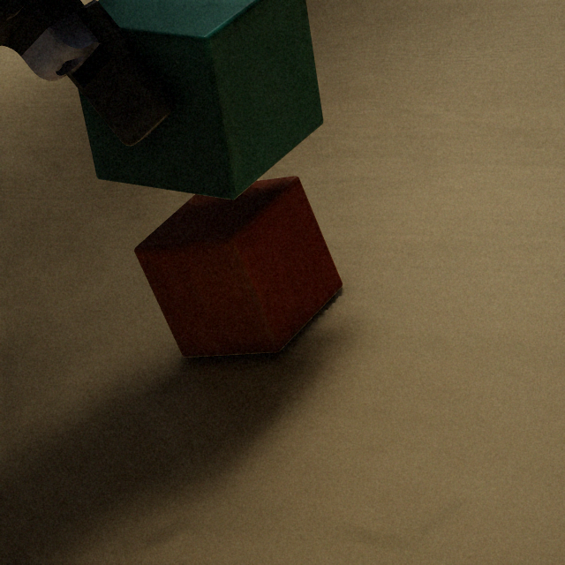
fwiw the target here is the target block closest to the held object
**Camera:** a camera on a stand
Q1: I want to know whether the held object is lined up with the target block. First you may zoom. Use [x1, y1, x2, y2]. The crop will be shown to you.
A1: [0, 0, 350, 350]
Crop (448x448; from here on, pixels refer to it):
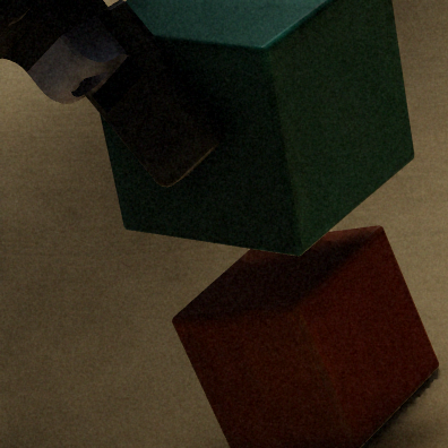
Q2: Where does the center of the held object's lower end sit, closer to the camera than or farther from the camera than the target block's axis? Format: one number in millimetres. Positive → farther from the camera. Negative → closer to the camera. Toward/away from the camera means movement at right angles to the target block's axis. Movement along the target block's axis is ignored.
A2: -4
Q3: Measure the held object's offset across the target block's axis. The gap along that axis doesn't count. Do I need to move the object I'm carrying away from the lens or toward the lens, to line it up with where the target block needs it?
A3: I need to move it away from the lens.
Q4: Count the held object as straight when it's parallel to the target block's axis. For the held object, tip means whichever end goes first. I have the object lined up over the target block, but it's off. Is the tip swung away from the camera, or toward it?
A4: Away from the camera.
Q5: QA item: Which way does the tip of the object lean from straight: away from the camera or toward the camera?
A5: The tip leans 9° away from the camera.
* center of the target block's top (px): [276, 271]
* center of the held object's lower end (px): [271, 195]
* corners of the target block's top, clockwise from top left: [167, 319], [259, 237], [384, 222], [294, 307]
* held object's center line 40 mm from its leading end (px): [241, 35]
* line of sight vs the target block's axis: 71°
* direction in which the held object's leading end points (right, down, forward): [0.15, 0.86, 0.49]
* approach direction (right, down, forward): [0.37, 0.85, 0.37]
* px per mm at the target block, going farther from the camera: 1.4
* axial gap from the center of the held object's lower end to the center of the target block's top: 19 mm
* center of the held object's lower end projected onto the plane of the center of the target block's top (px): [301, 265]
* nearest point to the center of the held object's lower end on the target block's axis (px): [245, 200]
